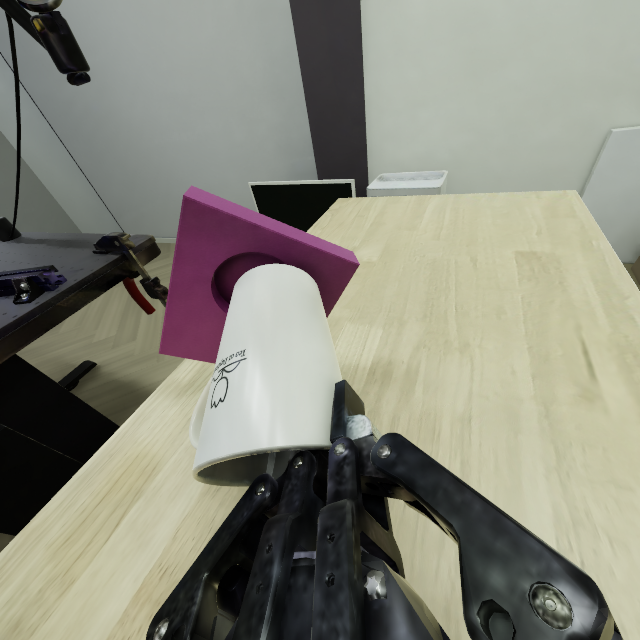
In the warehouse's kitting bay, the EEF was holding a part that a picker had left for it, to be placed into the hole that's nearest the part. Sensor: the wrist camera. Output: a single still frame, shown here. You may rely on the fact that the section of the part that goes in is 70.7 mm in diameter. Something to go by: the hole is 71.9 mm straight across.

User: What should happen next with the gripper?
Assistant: Swing the part's rear end 11 degrees to the near side, pivoting on its leading end. Move the part 17.4 mm left and 3.9 mm to the far side. Then push it straight in.

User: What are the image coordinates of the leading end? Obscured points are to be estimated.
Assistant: (277, 294)

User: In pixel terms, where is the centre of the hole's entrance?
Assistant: (256, 291)

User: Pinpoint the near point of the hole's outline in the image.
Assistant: (256, 252)

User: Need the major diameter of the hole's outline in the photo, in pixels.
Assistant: 88 px

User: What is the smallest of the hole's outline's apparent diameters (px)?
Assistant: 71 px

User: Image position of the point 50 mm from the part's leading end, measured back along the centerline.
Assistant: (277, 346)

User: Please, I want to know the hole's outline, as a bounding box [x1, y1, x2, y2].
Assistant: [211, 252, 298, 323]

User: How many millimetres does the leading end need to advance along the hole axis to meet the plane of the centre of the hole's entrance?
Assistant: 9.5 mm

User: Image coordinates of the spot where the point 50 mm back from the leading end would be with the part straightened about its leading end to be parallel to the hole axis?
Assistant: (279, 337)

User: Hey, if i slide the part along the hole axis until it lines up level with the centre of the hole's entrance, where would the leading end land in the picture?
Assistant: (277, 288)
